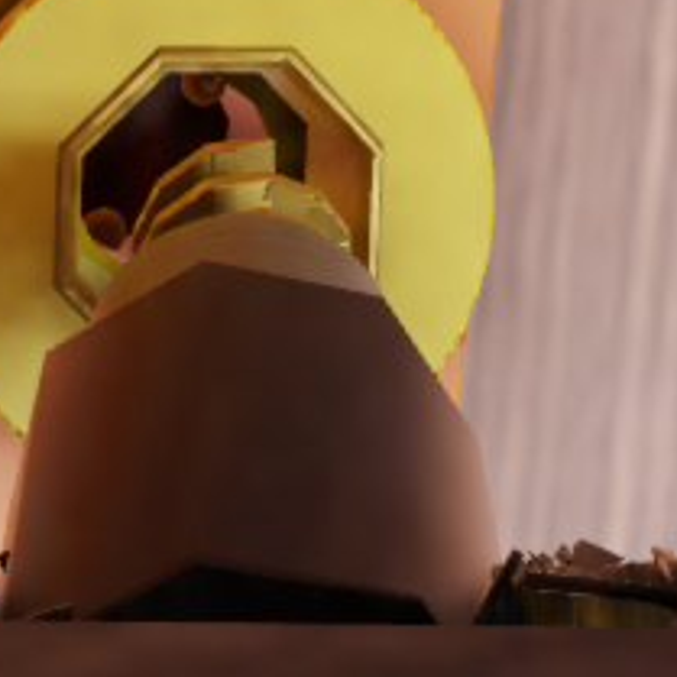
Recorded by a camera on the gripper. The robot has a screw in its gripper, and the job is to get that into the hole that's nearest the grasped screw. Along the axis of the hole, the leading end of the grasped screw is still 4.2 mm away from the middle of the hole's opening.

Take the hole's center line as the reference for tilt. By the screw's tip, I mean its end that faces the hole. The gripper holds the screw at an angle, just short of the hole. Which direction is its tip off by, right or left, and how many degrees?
Right, 14 degrees

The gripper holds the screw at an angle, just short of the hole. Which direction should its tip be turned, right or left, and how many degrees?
Left, 14 degrees

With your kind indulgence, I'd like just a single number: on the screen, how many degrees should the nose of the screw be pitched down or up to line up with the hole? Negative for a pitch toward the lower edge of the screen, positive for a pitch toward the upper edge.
-12°

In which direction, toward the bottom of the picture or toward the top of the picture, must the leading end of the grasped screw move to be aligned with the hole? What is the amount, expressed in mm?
Up, 0.1 mm
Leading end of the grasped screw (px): (241, 231)
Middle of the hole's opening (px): (221, 215)
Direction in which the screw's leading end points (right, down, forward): [-0.03, -0.23, 0.97]
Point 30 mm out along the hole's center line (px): (373, 338)
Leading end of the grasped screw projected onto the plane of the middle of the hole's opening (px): (223, 217)
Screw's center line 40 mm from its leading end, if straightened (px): (474, 420)
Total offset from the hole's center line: 0.2 mm
